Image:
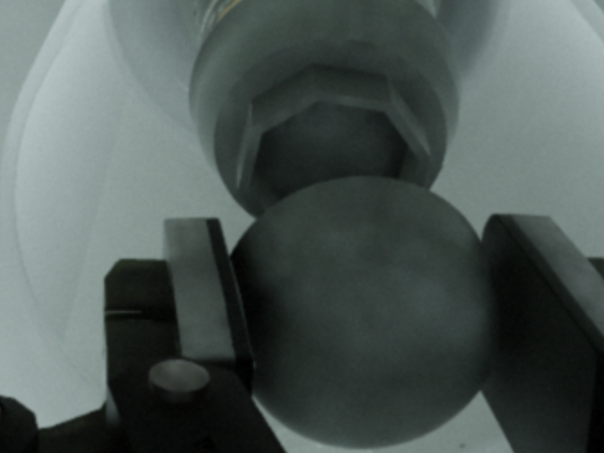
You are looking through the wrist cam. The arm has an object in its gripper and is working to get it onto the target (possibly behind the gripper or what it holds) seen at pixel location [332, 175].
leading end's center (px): (354, 297)
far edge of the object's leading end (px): (368, 407)
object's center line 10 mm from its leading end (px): (370, 344)
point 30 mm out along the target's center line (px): (348, 307)
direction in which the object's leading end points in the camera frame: [0.01, -0.42, 0.91]
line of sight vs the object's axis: 33°
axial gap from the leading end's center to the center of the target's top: 25.4 mm
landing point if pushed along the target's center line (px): (339, 187)
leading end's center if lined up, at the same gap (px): (346, 284)
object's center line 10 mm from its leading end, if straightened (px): (360, 349)
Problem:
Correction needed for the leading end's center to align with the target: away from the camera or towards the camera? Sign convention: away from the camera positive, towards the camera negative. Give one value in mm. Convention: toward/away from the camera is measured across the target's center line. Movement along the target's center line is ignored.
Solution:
-1.8
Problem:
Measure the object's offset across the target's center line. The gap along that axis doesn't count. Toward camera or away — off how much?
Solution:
1.8 mm away from the camera.
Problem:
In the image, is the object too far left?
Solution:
No
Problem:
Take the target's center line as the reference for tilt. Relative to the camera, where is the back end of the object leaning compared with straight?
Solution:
Toward the camera
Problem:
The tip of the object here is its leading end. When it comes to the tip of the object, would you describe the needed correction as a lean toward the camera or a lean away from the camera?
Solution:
Toward
